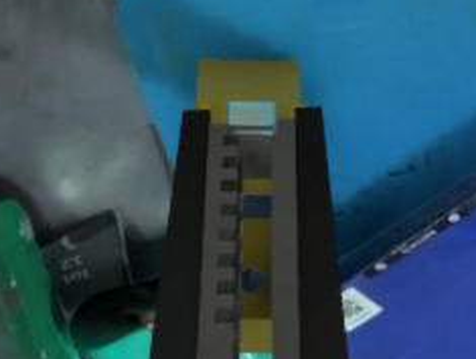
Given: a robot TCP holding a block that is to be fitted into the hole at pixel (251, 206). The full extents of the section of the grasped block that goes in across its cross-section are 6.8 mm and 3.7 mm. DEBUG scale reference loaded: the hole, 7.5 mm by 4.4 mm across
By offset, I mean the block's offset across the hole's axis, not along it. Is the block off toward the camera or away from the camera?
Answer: toward the camera
